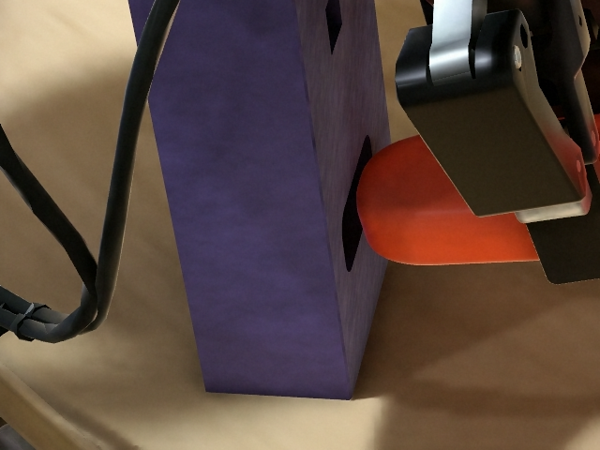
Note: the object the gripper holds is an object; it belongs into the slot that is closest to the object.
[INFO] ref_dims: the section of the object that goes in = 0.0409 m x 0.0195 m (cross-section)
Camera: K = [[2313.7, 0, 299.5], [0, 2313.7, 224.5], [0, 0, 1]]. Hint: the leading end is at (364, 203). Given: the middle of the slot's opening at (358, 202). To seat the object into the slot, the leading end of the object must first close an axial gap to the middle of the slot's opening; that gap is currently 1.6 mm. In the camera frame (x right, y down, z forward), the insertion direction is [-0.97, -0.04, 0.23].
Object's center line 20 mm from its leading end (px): (435, 197)
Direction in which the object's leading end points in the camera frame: [-0.95, 0.07, 0.31]
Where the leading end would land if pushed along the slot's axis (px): (358, 202)
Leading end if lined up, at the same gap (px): (364, 202)
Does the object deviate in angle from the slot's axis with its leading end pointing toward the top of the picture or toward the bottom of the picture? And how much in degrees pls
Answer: Down, 6.2°
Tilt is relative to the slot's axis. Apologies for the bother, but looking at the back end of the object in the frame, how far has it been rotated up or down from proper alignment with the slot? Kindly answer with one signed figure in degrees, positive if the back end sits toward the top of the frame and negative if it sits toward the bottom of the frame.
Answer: +6.2°
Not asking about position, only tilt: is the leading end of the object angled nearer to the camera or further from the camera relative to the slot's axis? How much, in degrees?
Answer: Further, 5.1°
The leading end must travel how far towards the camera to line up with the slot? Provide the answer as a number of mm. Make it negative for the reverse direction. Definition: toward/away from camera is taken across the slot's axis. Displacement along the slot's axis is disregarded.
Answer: 0
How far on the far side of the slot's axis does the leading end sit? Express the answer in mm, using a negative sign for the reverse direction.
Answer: 0
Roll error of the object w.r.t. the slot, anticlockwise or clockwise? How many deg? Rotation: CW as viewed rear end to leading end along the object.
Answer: Anticlockwise, 2.2°
